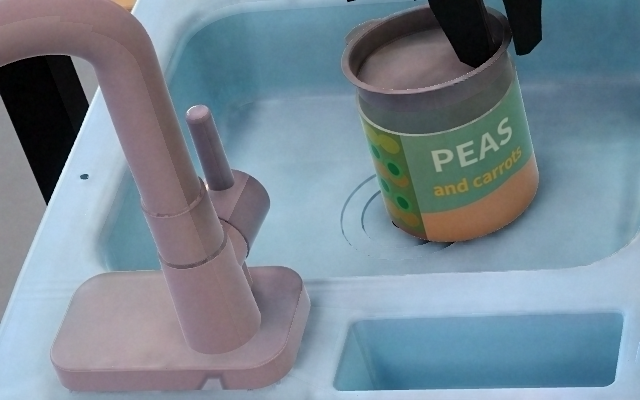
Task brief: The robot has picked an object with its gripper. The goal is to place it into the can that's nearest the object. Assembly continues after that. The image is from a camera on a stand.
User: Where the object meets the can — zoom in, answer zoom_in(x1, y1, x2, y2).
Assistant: zoom_in(320, 0, 590, 270)
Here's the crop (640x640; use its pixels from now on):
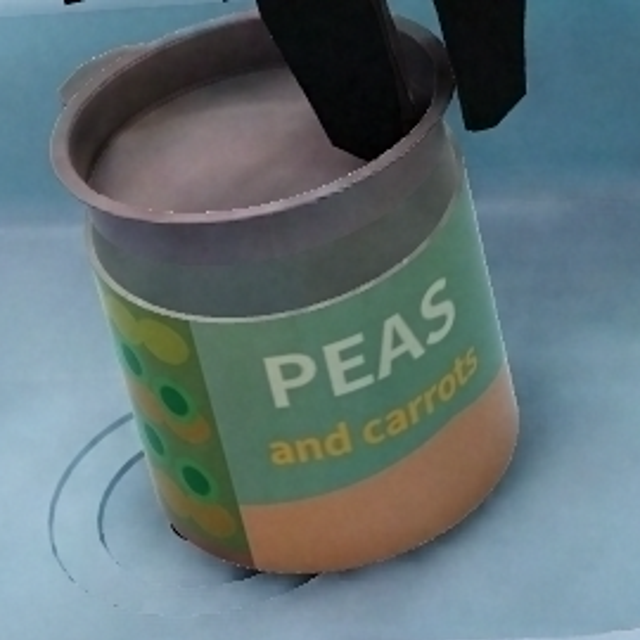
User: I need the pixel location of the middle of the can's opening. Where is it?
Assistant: (273, 197)
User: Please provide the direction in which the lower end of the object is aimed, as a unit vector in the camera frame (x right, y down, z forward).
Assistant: [0.24, 0.81, 0.54]
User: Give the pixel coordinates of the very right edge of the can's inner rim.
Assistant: (455, 151)
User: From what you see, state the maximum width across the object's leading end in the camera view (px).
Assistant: 368
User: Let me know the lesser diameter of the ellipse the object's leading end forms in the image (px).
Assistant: 182
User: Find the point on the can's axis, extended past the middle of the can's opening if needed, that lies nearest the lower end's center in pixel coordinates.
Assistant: (264, 160)
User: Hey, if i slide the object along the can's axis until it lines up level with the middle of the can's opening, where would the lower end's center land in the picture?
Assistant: (273, 200)
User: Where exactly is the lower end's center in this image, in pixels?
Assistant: (264, 164)
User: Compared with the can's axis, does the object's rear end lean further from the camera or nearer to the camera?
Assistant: Further
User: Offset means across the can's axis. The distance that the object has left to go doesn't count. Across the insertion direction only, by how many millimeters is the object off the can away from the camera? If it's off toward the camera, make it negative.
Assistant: -1.0 mm
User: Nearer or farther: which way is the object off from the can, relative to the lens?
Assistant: Nearer
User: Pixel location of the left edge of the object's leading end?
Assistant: (85, 209)
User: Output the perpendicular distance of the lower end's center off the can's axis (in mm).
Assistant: 1.0
